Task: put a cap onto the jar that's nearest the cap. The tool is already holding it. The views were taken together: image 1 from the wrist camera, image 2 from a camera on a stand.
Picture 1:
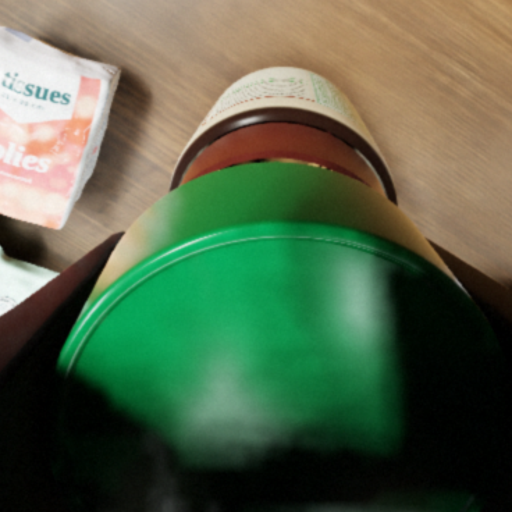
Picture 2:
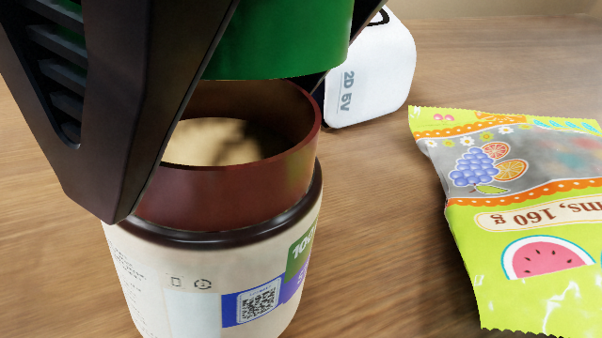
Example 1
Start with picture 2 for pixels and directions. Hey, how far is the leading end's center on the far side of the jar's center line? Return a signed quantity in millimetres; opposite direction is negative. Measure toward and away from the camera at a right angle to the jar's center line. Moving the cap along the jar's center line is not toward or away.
-0.3
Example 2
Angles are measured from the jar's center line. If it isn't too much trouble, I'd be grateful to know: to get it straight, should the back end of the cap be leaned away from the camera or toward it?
Toward
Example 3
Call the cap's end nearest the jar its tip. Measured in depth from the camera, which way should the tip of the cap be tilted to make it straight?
Away from the camera
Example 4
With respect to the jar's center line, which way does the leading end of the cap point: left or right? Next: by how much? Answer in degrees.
0°
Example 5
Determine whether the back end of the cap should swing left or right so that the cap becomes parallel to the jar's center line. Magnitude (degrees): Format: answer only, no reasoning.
0°
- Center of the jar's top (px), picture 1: (277, 266)
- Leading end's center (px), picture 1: (271, 327)
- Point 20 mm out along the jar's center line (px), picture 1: (274, 340)
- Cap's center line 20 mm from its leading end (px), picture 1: (281, 436)
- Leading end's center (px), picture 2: (209, 40)
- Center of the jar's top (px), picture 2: (213, 104)
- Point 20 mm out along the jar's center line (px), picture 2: (211, 30)
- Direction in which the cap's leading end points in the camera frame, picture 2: [-0.09, 0.87, 0.48]
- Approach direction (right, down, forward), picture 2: [-0.11, 0.80, 0.60]
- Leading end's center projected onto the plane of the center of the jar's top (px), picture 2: (211, 105)
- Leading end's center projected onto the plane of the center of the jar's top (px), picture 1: (275, 265)
